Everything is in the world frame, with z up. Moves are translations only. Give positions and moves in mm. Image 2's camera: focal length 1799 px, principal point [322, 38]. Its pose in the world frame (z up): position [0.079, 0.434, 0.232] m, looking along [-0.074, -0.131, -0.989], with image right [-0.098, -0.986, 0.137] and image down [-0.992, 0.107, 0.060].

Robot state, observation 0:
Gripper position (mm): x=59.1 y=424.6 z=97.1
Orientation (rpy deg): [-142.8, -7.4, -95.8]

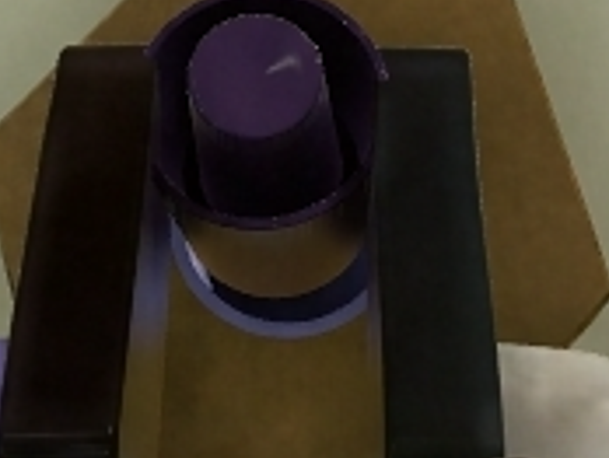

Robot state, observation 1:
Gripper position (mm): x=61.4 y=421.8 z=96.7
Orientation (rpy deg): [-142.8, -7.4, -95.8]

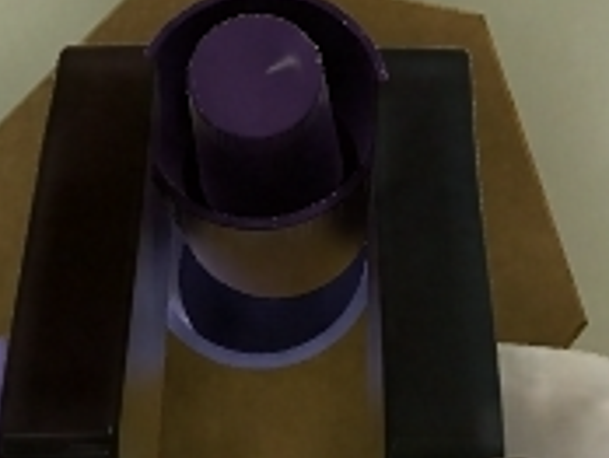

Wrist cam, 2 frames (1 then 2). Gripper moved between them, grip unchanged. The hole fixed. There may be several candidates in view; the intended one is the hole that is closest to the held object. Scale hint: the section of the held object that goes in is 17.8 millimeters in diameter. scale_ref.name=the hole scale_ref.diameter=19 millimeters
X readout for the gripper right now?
61.4 mm

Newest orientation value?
[-142.8, -7.4, -95.8]
